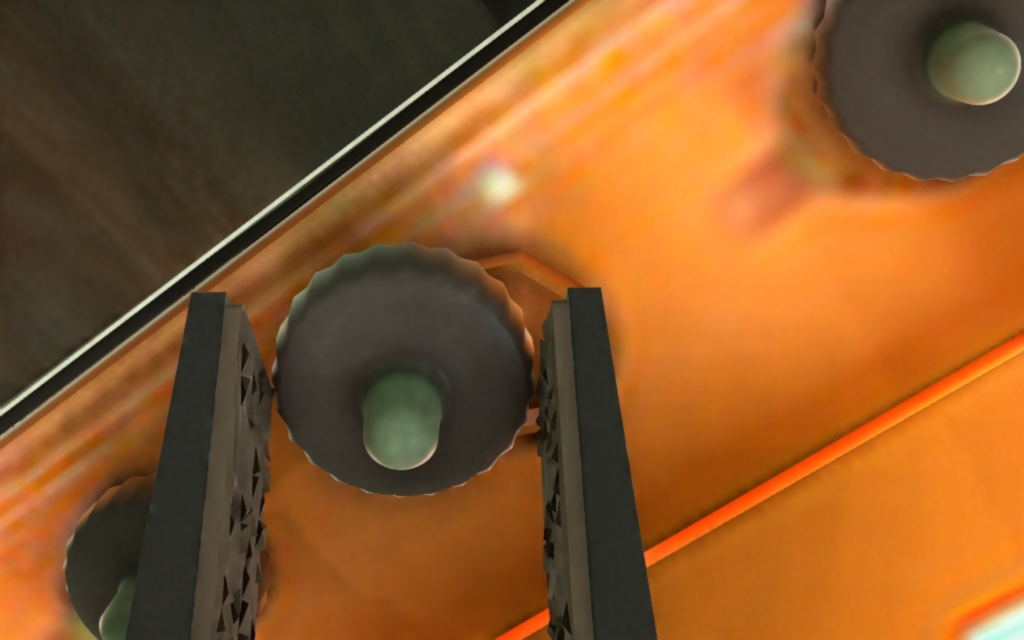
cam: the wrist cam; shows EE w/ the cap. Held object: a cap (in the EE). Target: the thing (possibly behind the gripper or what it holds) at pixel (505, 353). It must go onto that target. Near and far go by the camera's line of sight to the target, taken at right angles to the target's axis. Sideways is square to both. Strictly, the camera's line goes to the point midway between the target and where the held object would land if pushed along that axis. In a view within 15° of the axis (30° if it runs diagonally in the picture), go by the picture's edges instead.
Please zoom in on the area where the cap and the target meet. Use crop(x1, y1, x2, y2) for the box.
crop(80, 0, 710, 630)
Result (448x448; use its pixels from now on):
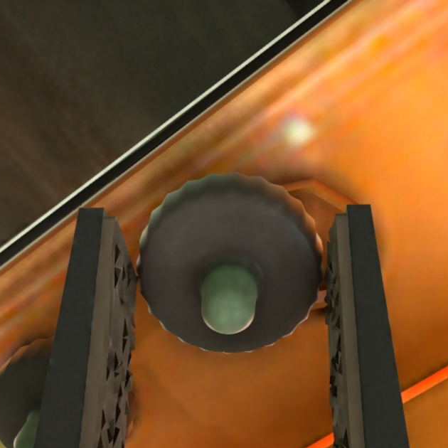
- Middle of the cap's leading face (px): [232, 255]
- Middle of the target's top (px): [302, 251]
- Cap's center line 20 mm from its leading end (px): [228, 305]
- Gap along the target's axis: 19.0 mm
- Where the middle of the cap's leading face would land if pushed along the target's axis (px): [248, 224]
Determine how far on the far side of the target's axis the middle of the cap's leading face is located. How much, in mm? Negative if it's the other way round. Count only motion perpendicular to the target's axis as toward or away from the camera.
-1.2
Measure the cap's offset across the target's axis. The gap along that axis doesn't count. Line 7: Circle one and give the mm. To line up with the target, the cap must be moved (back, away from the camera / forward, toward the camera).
Back, away from the camera, 1.2 mm
